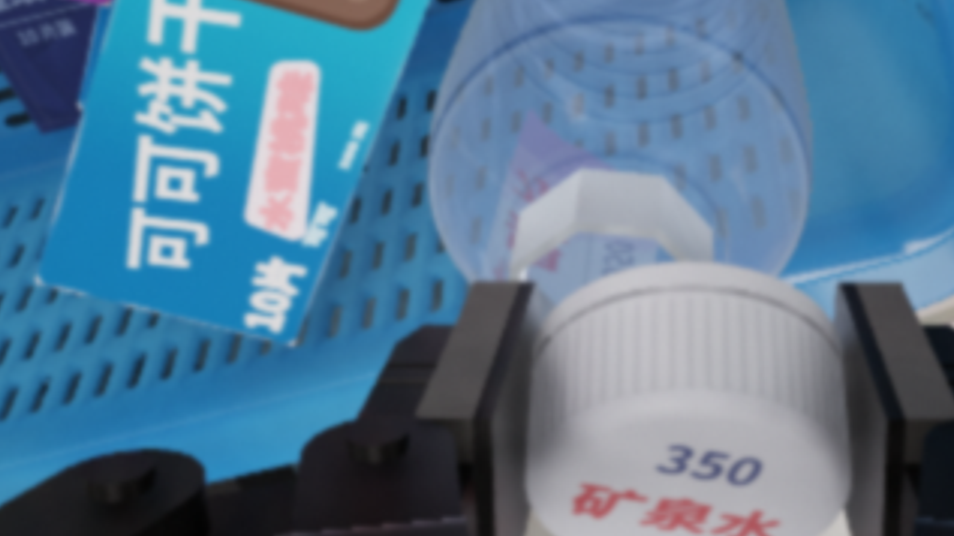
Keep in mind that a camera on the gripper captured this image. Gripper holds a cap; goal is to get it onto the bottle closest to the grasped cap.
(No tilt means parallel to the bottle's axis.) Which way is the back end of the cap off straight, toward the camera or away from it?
Away from the camera, by 17°.
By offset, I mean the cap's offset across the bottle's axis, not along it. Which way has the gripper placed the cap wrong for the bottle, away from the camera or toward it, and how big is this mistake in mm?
Toward the camera, 11 mm.
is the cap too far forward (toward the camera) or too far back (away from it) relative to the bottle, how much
too far forward, 11 mm
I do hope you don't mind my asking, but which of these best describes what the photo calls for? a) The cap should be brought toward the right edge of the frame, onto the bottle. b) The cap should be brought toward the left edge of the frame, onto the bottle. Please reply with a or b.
b
